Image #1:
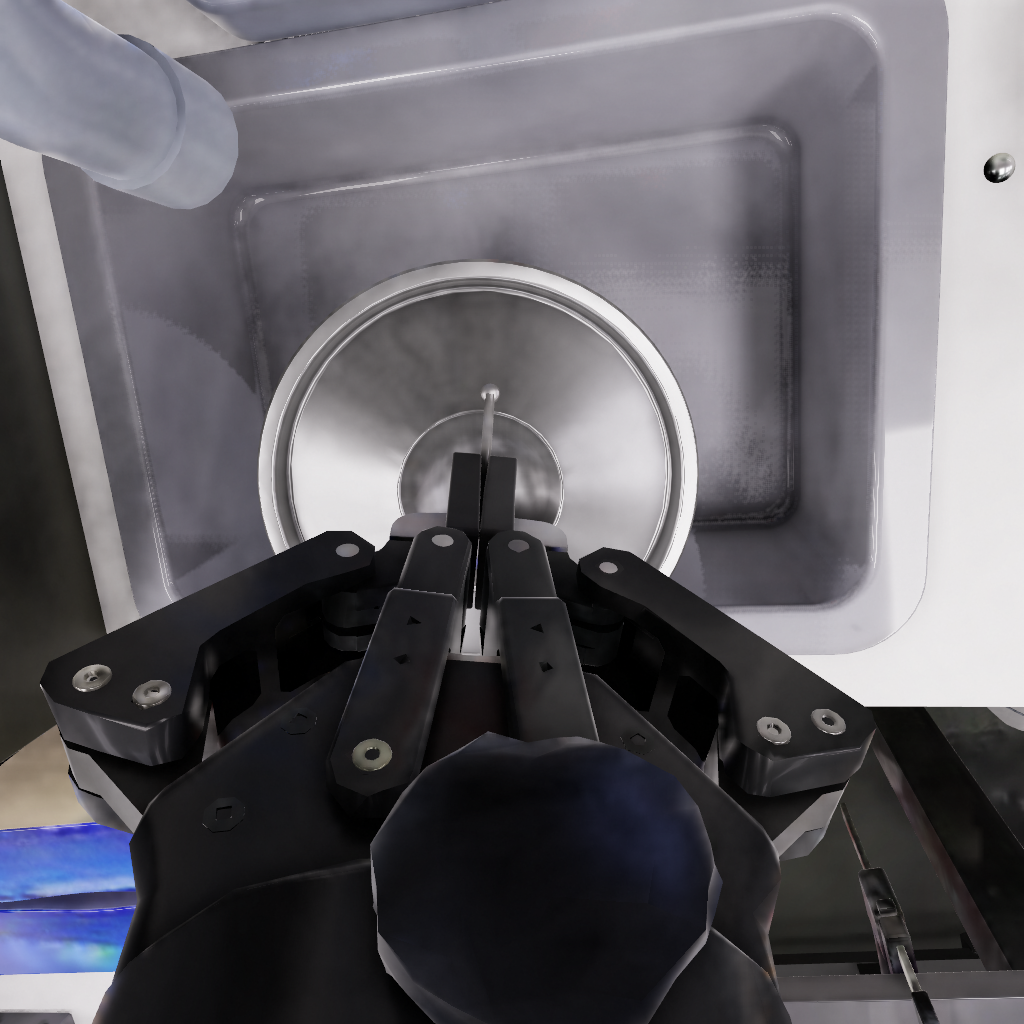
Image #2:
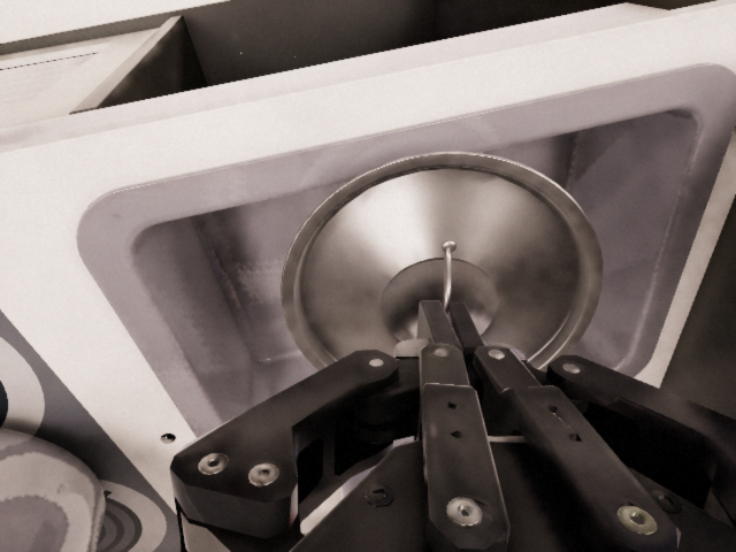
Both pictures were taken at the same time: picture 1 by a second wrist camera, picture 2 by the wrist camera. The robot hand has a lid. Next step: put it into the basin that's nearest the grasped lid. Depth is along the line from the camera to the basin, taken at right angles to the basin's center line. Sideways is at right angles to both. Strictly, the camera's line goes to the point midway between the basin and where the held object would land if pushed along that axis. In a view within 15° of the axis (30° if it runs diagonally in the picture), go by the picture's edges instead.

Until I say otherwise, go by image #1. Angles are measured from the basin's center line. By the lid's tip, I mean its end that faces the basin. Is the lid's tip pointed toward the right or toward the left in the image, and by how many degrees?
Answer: Toward the left, 12°
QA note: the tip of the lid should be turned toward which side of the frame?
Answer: Right
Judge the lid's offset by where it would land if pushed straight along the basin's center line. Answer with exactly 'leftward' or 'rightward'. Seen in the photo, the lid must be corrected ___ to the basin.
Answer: leftward
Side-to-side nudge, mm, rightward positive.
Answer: -7.1 mm
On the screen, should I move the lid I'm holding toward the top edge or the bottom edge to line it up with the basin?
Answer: top
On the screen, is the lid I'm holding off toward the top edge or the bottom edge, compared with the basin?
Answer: bottom
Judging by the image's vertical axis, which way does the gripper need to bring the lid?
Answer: Up
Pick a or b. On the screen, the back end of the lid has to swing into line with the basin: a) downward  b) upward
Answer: b
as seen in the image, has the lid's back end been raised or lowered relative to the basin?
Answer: it's been lowered.
